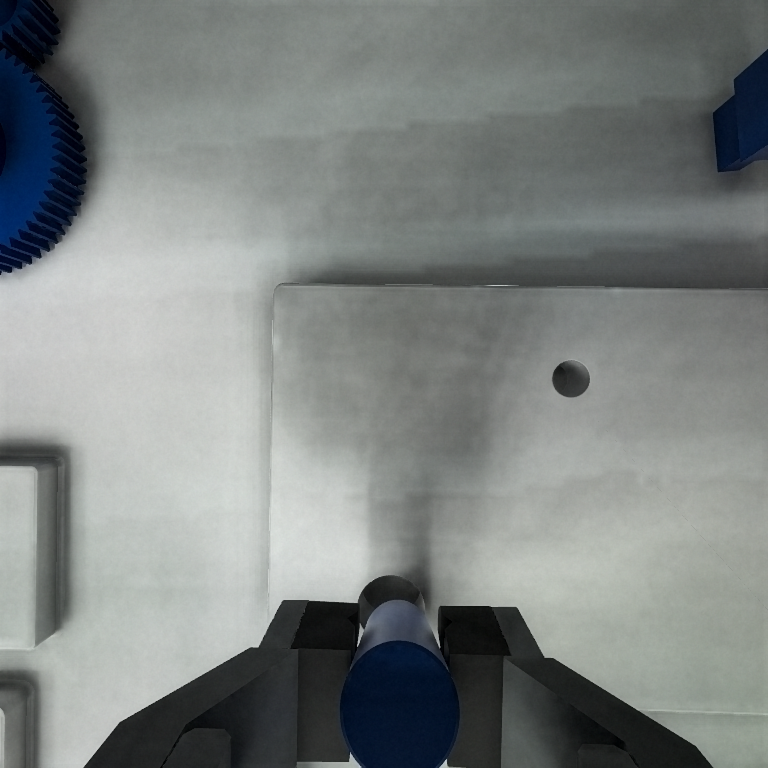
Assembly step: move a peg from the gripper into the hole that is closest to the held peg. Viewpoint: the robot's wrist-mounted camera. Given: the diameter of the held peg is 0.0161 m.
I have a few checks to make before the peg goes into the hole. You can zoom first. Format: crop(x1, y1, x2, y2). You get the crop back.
crop(300, 488, 580, 768)
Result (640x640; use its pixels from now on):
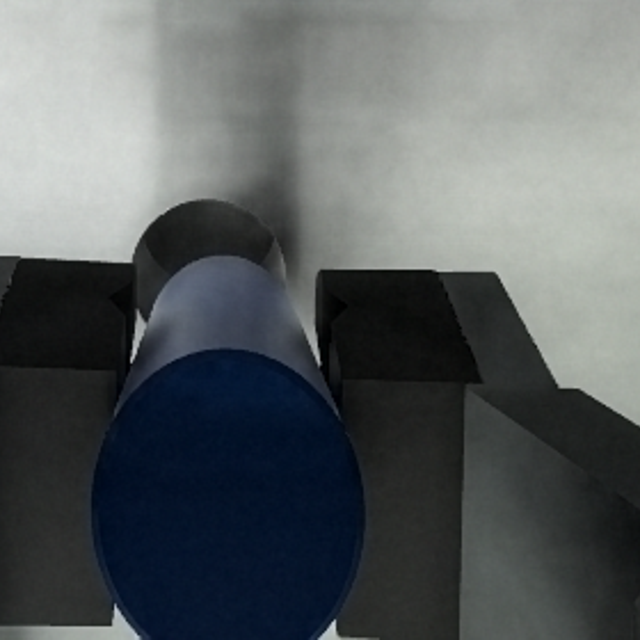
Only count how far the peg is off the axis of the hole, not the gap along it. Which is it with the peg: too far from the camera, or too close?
Too far from the camera, 4.0 mm.
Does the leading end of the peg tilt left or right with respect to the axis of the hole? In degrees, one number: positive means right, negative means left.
0
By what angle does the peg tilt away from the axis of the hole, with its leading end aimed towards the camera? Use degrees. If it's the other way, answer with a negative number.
-21
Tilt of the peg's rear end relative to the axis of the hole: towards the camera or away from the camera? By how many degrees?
21° towards
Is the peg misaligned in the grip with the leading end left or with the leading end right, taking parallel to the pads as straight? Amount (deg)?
0°
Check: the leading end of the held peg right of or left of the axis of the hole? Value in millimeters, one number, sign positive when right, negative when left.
1.7
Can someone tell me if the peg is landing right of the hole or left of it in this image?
It's landing right of it.
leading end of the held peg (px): (224, 340)
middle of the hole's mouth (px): (207, 277)
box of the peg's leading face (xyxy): [147, 254, 301, 430]
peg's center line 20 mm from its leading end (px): (225, 386)
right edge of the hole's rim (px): (285, 278)
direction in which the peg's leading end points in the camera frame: [0.03, 0.35, 0.94]
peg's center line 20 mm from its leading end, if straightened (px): (226, 479)
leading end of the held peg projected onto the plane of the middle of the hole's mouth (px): (223, 314)
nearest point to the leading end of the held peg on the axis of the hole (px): (207, 301)
